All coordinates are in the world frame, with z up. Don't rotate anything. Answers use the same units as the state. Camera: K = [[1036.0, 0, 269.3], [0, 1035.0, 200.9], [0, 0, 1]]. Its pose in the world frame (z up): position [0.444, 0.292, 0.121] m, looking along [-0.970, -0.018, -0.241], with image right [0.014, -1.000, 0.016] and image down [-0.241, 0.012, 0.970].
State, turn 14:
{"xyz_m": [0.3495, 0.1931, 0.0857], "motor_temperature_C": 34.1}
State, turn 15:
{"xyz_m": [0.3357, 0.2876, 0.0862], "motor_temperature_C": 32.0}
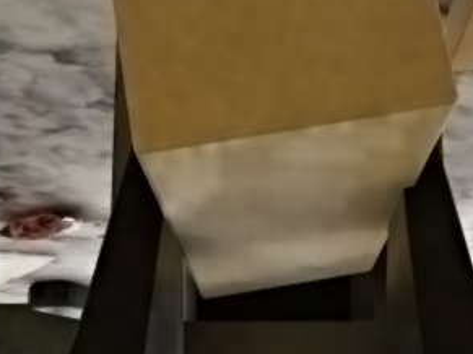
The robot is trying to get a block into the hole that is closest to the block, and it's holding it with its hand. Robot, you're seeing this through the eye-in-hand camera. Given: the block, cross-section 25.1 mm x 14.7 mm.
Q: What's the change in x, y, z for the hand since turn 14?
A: [-0.0138, 0.0945, 0.0005]

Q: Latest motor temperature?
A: 32.0 C
